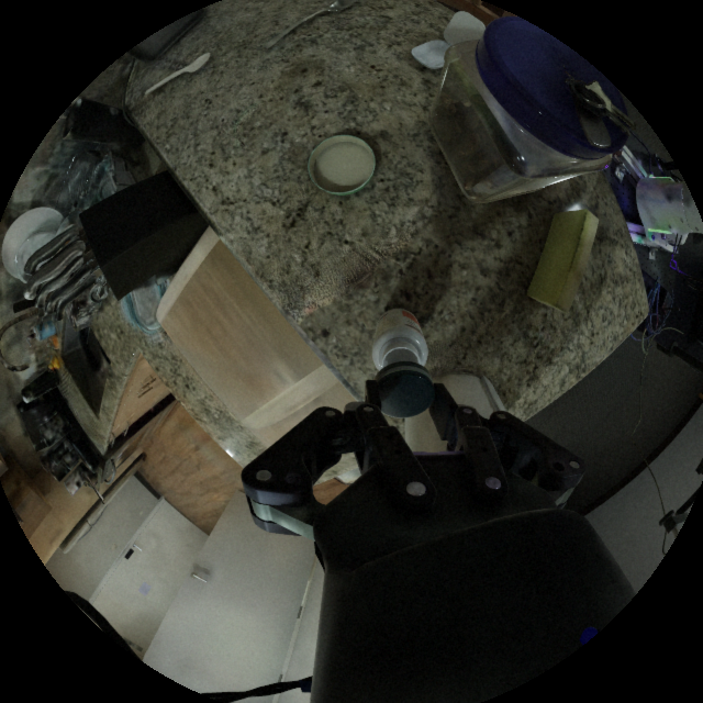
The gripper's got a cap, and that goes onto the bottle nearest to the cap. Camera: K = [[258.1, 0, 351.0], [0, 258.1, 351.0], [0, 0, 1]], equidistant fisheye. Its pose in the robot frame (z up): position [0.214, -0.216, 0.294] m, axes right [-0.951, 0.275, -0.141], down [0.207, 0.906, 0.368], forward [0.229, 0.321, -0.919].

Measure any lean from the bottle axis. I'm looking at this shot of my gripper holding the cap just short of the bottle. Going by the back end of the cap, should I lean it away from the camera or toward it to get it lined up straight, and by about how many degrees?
Toward the camera, 13.6°
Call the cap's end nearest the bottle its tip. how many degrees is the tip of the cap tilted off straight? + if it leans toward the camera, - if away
+13.6°
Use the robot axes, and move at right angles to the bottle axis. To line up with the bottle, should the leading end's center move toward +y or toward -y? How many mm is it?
+y, 3 mm
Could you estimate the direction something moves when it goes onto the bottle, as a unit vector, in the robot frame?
[0.00, 0.00, -1.00]
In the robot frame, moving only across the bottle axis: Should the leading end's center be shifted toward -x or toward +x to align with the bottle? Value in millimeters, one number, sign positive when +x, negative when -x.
1
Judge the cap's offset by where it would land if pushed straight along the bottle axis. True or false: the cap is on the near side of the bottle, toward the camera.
True
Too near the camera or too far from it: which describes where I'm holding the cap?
Too near the camera.
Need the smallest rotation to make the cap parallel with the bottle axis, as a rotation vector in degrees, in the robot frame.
[14, 0, 0]
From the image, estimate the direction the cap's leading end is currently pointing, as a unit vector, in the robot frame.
[-0.01, -0.24, -0.97]
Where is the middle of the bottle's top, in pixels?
(401, 365)
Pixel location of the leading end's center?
(402, 384)
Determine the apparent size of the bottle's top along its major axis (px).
39 px
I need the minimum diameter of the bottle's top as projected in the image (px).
35 px
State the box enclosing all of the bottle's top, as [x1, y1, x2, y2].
[381, 346, 420, 382]
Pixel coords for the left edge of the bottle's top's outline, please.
(381, 366)
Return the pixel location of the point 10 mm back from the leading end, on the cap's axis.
(403, 395)
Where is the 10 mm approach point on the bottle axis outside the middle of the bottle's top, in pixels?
(401, 370)
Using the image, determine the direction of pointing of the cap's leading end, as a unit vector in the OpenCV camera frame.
[0.08, -0.57, 0.82]
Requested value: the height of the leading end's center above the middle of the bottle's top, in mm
38 mm
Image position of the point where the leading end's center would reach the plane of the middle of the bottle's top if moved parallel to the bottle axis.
(400, 361)
